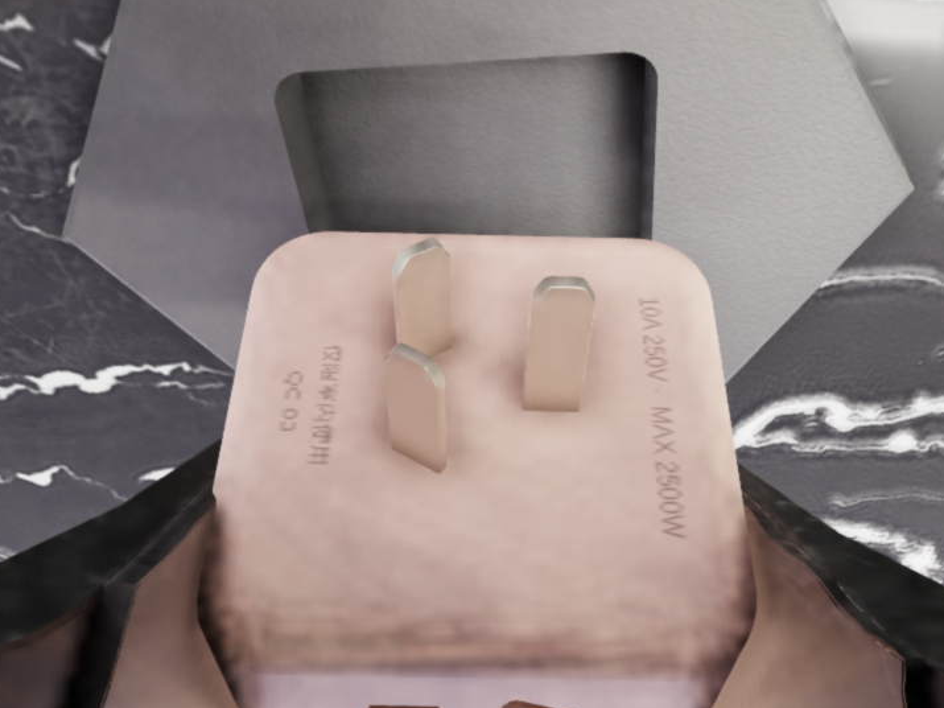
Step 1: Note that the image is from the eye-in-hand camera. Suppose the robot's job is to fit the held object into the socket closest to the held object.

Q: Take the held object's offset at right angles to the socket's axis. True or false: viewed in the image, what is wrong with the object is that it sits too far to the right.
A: True
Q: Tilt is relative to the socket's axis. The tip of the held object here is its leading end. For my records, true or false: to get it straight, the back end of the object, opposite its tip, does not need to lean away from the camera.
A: True
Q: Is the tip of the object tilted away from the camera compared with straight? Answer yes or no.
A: no
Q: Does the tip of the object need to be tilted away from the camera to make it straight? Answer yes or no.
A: yes
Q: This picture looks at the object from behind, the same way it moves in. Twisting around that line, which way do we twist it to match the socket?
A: Counterclockwise.
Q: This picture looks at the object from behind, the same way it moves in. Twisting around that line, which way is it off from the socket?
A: Clockwise.
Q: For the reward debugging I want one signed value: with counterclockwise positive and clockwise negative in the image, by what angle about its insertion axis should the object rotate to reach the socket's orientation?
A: 6°
